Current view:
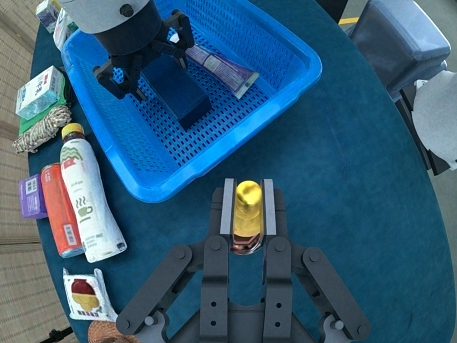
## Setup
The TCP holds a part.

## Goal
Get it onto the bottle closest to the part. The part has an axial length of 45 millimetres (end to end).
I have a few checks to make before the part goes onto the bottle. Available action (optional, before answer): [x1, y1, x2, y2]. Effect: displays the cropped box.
[180, 180, 280, 280]
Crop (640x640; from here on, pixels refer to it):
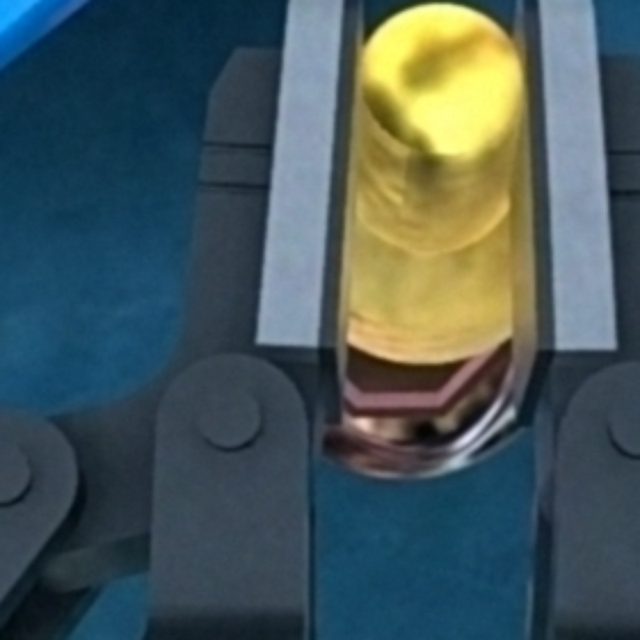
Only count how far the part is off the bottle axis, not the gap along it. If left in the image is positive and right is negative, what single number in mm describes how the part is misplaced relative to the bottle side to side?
-3.4 mm
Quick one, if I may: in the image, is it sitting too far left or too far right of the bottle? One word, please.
right
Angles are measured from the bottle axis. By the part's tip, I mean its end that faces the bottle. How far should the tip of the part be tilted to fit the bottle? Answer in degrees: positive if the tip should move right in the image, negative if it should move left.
+2°
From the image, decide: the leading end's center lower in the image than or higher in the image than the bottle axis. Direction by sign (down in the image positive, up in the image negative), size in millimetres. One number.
-10.8
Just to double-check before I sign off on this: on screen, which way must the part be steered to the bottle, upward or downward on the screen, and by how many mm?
Downward, 10.8 mm
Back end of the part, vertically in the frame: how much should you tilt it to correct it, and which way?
18°, down
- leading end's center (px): (424, 224)
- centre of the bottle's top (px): (396, 310)
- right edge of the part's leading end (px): (568, 223)
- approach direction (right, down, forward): [0.07, 0.18, 0.98]
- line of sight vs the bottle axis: 4°
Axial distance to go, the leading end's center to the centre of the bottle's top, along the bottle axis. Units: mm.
Can't tell exactly when looking along the axis: probably 0 to 11 mm. A side view would help.
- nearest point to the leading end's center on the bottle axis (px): (396, 313)
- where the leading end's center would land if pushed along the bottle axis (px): (424, 223)
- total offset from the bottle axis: 11.4 mm
